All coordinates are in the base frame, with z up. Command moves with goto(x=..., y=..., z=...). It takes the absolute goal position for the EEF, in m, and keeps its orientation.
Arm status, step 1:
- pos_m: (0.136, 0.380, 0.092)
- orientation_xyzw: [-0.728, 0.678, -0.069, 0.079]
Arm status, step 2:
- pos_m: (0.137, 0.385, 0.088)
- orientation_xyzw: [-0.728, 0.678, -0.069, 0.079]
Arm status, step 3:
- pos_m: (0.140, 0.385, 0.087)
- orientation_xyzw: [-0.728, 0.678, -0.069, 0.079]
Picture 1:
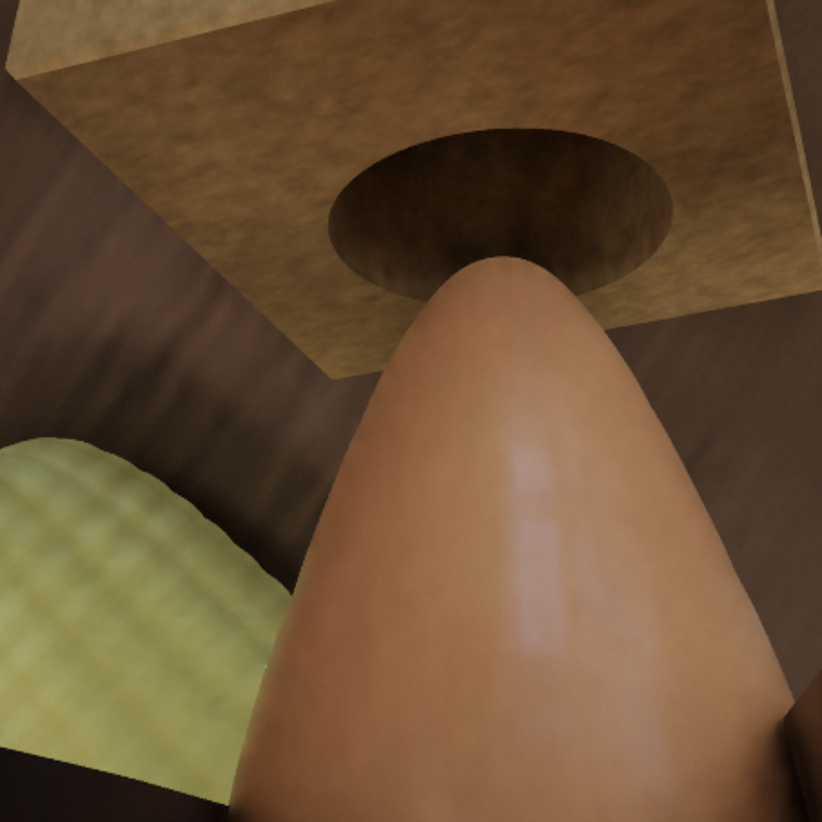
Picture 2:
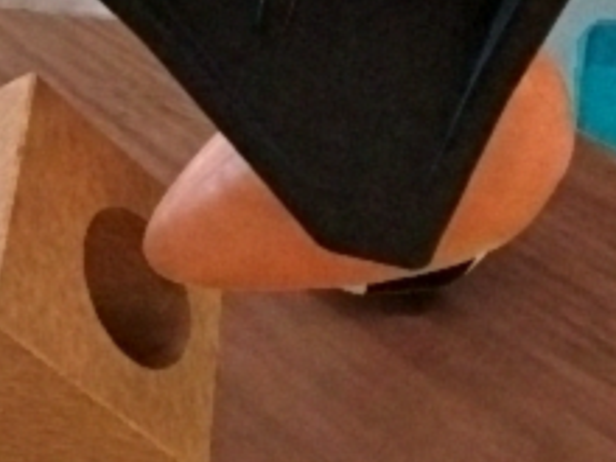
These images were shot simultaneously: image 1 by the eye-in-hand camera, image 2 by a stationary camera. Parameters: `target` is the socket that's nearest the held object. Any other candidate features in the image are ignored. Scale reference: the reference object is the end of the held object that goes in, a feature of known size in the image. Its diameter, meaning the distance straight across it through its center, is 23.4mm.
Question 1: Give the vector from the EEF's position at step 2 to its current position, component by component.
(0.003, 0.000, -0.001)

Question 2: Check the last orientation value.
[-0.728, 0.678, -0.069, 0.079]

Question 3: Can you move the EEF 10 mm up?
goto(x=0.140, y=0.385, z=0.097)
